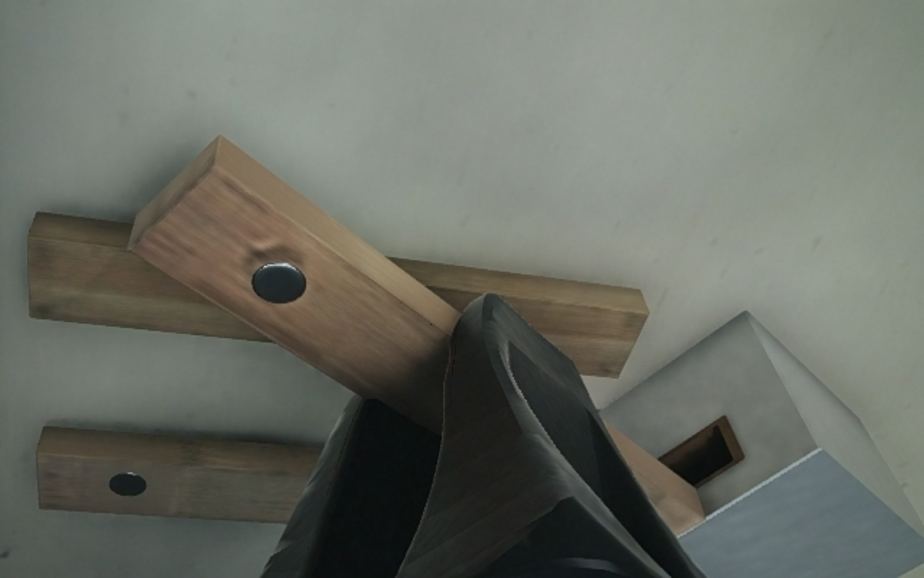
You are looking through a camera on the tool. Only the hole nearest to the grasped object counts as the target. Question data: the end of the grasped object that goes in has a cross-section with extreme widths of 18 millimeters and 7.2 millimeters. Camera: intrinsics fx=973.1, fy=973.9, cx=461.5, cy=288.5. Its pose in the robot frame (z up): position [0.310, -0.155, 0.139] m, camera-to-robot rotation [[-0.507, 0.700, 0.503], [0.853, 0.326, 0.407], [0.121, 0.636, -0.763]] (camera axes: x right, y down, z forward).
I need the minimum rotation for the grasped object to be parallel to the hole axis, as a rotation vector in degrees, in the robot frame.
[0, 0, 0]

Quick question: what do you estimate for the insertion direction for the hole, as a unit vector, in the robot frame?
[0.28, 0.96, 0.00]

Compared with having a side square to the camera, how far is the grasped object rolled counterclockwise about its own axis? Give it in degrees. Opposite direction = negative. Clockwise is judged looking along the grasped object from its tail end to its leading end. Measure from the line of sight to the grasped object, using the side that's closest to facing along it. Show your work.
Across its leading end, its midline runs from x=623, y=548 to x=701, y=503
Square to the camera, that would run from x=635, y=567 to x=687, y=485
So it's rolled about 34° clockwise
So: -34

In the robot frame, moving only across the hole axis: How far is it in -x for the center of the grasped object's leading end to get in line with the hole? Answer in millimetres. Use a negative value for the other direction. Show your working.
Move down in the image ≈ -11.0 mm, along [0.84, -0.25, 0.49]
Move away from the camera ≈ 4.0 mm, along [0.47, -0.14, -0.87]
x: -11.0 × 0.84 + 4.0 × 0.47 = -7.4 mm
So: 7.4

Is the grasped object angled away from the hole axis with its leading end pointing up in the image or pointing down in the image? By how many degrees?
0°

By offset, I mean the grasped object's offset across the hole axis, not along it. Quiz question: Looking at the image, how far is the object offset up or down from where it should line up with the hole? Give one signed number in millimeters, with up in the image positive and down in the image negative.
-11.0 mm

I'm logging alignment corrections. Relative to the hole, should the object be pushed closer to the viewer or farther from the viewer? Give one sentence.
It should be pushed farther from the viewer.

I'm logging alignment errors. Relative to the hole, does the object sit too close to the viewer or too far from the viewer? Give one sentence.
It sits too close to the viewer.

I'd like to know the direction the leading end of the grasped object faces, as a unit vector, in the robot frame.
[0.28, 0.96, 0.01]

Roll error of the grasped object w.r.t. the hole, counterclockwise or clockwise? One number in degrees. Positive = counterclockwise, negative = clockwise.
-3

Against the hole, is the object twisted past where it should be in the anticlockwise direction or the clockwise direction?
clockwise

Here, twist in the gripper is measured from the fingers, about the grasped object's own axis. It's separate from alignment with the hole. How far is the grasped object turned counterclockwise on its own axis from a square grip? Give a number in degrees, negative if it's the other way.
0

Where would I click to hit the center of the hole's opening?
x=682, y=469

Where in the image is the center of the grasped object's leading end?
x=661, y=526

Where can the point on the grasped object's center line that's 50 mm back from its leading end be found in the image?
x=480, y=404

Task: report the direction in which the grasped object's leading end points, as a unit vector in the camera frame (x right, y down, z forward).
[0.68, 0.51, 0.53]

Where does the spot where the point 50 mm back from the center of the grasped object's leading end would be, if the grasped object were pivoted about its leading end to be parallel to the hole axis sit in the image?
x=481, y=405

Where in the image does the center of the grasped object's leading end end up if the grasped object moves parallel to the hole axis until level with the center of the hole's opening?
x=663, y=527
